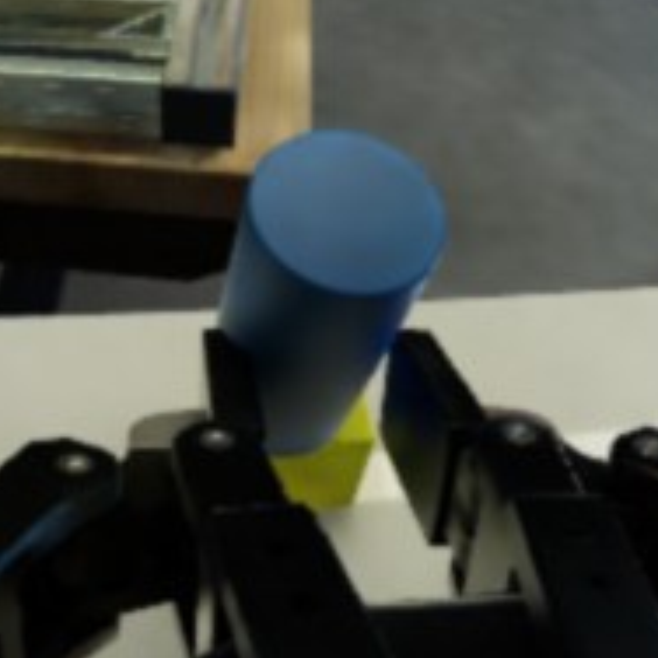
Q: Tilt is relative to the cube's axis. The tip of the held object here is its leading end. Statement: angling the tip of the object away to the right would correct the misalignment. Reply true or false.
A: true

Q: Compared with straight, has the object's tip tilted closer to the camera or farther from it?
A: Farther from the camera.

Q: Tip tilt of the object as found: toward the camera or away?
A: As found, the tip is tilted 9° away from the camera.

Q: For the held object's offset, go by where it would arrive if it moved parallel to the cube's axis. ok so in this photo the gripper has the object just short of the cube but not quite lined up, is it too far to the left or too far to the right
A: too far to the left

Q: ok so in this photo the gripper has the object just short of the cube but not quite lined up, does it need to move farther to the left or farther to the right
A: farther to the right

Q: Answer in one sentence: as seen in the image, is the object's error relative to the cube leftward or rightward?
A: Its error is leftward.

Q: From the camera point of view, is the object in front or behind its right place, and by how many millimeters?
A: In front, 4 mm

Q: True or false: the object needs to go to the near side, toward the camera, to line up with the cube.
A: False
